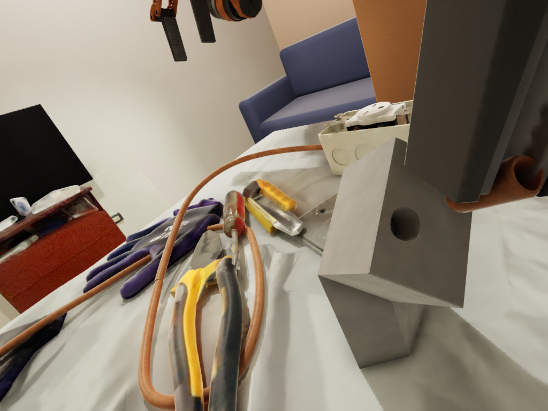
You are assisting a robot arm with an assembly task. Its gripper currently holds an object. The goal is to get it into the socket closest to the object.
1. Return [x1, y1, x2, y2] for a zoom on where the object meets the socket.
[288, 90, 548, 350]
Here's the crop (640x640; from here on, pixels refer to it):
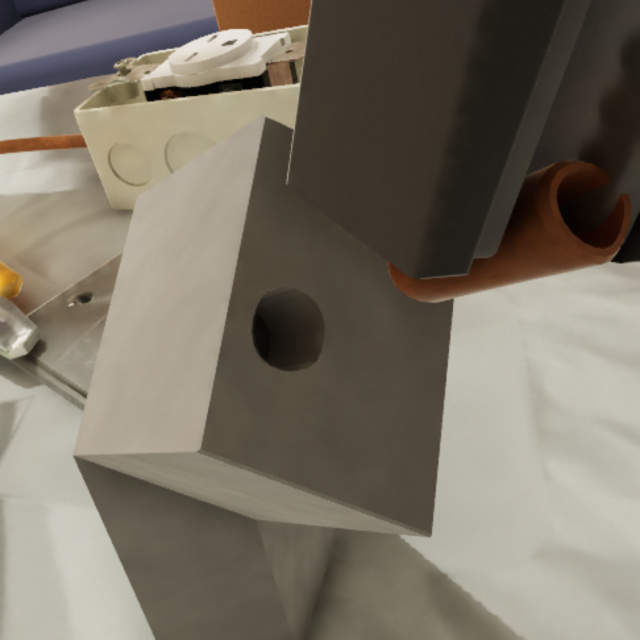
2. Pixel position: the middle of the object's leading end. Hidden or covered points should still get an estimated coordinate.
[418, 262]
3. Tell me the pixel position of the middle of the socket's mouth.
[288, 328]
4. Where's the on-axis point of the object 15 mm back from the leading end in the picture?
[559, 217]
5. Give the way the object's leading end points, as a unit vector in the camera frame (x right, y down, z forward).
[-0.17, 0.21, 0.96]
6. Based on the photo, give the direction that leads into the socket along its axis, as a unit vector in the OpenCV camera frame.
[-0.29, 0.22, 0.93]
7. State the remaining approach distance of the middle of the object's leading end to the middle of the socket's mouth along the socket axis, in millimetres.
22.0 mm
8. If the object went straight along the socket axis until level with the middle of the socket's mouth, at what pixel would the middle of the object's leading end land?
[270, 305]
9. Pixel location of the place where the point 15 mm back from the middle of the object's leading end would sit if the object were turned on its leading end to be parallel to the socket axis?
[576, 215]
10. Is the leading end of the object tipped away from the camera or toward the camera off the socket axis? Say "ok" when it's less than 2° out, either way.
away
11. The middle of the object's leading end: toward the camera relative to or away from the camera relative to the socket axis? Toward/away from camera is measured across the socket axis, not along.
toward
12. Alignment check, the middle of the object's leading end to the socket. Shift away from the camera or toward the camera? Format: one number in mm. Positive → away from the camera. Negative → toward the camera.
+1.5
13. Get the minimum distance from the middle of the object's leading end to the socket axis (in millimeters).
3.7 mm
